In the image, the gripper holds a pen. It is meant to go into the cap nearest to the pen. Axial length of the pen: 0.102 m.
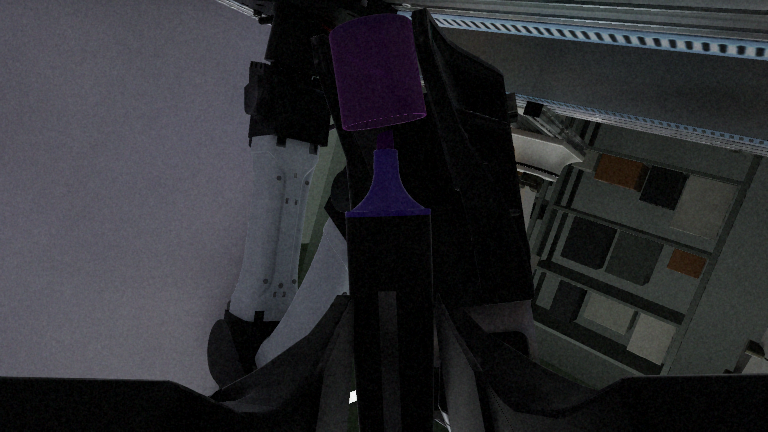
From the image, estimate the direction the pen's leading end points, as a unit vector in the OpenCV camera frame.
[-0.04, -1.00, -0.02]
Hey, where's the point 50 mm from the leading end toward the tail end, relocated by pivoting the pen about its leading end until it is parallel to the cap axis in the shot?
[409, 282]
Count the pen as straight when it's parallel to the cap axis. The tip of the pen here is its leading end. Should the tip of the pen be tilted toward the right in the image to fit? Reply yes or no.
no
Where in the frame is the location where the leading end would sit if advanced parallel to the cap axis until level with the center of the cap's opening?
[384, 123]
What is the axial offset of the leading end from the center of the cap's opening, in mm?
2 mm
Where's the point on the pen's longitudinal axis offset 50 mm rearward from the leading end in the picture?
[390, 284]
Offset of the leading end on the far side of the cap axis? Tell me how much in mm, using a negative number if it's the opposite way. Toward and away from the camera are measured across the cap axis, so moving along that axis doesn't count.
2
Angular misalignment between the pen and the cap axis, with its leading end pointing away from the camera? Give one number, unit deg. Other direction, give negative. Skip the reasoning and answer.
1
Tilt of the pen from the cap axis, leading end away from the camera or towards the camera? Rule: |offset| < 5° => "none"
none
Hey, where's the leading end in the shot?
[385, 129]
